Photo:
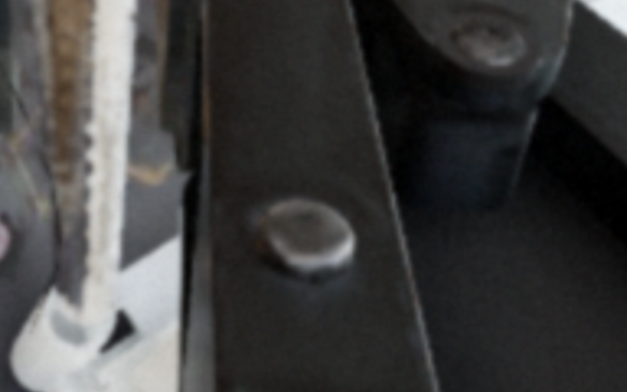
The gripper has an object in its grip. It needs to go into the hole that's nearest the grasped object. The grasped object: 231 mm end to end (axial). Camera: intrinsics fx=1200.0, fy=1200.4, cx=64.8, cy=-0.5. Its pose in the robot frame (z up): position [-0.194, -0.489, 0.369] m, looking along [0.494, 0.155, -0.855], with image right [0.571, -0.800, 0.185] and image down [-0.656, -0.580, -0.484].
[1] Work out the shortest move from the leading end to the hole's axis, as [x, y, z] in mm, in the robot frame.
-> [-2.2, -1.1, 0.0]

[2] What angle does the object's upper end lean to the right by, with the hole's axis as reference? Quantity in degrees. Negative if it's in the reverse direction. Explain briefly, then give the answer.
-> Leading end at (86, 295)
50 mm back along its center line: (86, 231)
If it were straight, that would be at (131, 234)
The difference has a component of 44.3 px to the left
At about 4.38 px/mm, that's 44.3 / 4.38 = 10.1 mm
Its upper end leans asin(10.1 / 50) = 12° that way, so its leading end points to the right
Final answer: -12

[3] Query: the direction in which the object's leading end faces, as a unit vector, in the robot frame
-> [0.11, -0.17, -0.98]

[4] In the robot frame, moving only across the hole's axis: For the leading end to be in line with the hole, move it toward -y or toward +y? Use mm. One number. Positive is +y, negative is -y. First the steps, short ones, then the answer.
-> Move to the right ≈ -0.4 mm, along [0.58, -0.81, 0.00]
Move toward the bottom of the picture ≈ 2.5 mm, along [-0.81, -0.58, 0.00]
y: -0.4 × -0.81 + 2.5 × -0.58 = -1.1 mm
Final answer: -1.1

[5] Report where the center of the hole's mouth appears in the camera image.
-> (78, 314)

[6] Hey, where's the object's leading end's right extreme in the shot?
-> (116, 295)

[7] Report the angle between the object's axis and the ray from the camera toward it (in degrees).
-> 16°

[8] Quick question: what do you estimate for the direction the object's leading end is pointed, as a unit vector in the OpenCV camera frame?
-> [0.02, 0.50, 0.87]

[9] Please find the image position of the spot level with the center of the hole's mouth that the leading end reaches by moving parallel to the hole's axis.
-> (79, 305)

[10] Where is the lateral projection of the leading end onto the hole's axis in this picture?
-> (85, 304)
